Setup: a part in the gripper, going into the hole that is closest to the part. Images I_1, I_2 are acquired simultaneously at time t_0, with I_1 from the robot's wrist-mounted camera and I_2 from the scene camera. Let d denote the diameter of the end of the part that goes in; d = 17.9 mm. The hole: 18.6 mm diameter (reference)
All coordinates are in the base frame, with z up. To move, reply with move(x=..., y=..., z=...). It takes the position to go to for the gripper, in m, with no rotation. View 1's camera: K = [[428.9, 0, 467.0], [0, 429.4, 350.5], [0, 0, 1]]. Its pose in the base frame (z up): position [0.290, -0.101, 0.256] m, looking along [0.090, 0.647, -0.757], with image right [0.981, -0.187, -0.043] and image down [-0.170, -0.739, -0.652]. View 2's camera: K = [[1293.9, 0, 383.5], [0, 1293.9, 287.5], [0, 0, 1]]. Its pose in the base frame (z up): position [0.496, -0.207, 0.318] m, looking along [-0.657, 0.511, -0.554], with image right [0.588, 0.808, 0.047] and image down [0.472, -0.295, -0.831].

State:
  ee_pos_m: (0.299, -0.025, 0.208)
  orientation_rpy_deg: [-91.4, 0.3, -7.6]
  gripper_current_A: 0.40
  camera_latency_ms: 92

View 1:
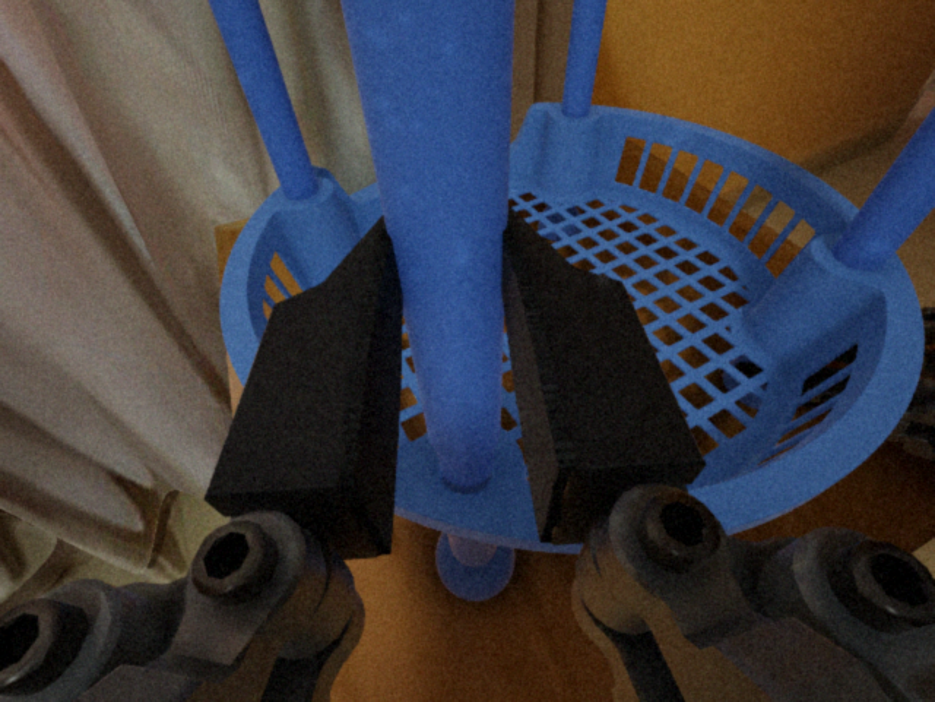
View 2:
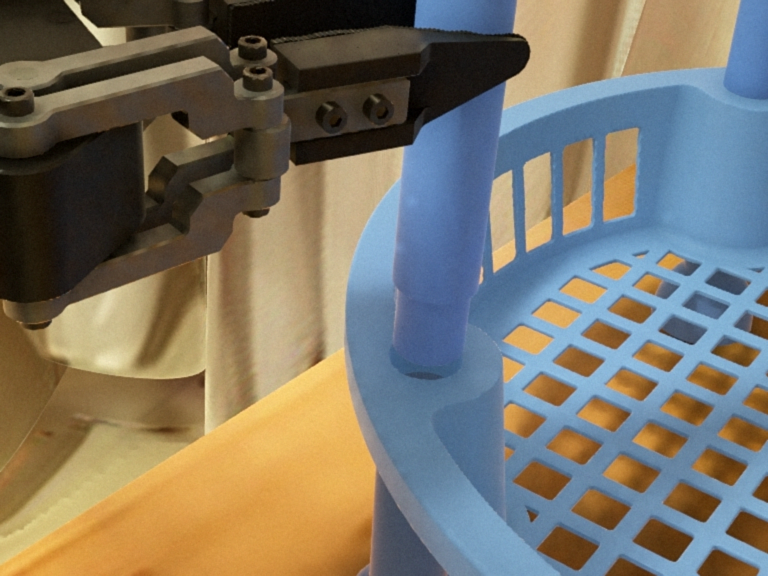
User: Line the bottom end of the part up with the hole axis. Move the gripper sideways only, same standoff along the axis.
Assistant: move(x=0.299, y=-0.025, z=0.208)
